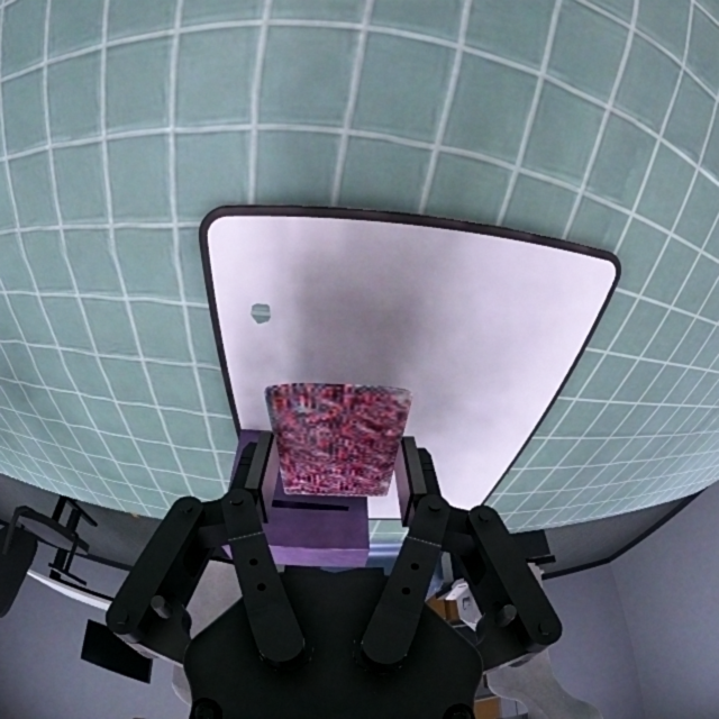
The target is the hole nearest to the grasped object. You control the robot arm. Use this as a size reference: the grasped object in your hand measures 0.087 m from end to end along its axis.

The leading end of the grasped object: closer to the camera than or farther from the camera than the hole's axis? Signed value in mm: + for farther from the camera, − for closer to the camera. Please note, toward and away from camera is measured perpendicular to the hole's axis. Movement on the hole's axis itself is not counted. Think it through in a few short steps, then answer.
Leading end at [336, 495], hole at [298, 505]
Gap along the axis ≈ 19.2 mm
Pushed straight in, it lands at [335, 509]
Its miss has a component of 6.0 px closer to the camera
Scale that way ≈ 1.46 px/mm
Offset = 6.0 / 1.46 = 4.1 mm
Answer: -4.1

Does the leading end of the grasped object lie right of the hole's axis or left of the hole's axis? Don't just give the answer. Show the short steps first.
Leading end at [336, 495], hole at [298, 505]
Gap along the axis ≈ 19.2 mm
Pushed straight in, it lands at [335, 509]
Its miss has a component of 36.4 px right
Scale that way ≈ 1.66 px/mm
Offset = 36.4 / 1.66 = 21.9 mm
Answer: Right
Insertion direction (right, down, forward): [-0.07, 0.76, 0.65]
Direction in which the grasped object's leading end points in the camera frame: [-0.06, 0.76, 0.65]
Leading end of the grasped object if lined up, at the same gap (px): [296, 490]
